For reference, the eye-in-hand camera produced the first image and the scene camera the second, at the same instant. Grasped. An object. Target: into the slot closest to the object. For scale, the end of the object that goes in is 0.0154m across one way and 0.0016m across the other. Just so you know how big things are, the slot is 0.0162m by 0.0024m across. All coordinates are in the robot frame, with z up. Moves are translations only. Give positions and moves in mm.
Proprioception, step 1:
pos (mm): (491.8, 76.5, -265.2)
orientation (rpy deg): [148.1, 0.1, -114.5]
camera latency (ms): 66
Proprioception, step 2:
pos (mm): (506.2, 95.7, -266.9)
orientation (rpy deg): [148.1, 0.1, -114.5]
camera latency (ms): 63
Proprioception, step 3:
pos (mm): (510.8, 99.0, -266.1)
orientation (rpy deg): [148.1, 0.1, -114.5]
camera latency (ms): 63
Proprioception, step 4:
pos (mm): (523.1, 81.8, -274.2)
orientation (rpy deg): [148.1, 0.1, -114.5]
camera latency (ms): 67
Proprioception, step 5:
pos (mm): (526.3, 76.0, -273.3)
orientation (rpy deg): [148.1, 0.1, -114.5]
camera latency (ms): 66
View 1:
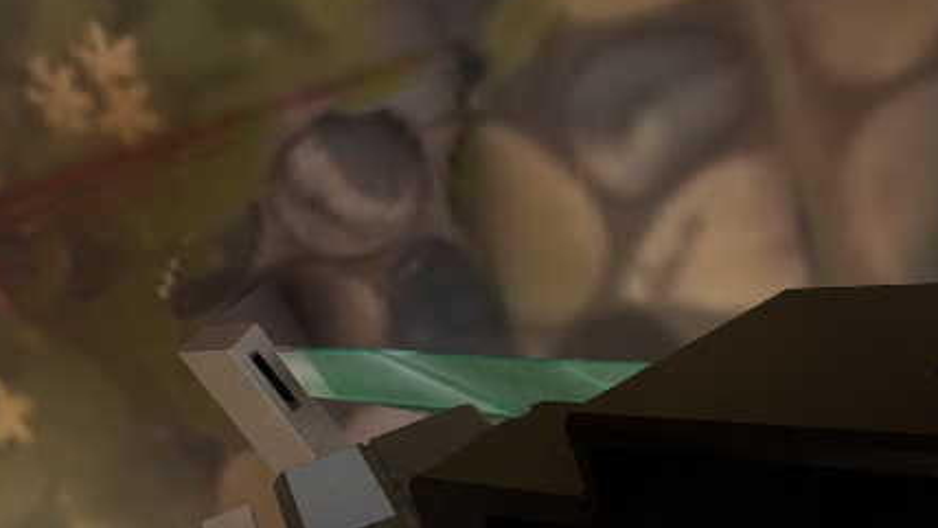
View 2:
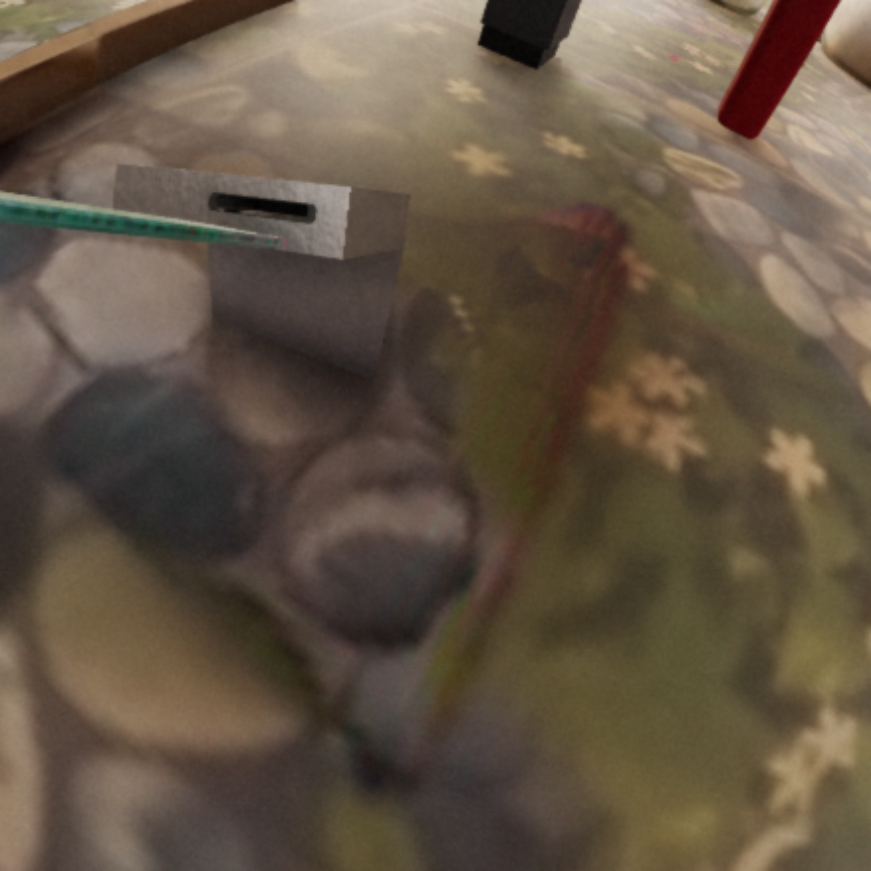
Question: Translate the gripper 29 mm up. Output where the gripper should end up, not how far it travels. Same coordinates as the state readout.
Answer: (526.3, 76.0, -244.3)
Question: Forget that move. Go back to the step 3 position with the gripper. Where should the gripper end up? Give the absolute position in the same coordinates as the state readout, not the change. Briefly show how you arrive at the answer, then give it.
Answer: Now at (526.3, 76.0, -273.3)
Move by (-15.5, 23.0, 7.2)
x: 526.3 - 15.5 = 510.8
y: 76.0 + 23.0 = 99.0
z: -273.3 + 7.2 = -266.1
Final answer: (510.8, 99.0, -266.1)
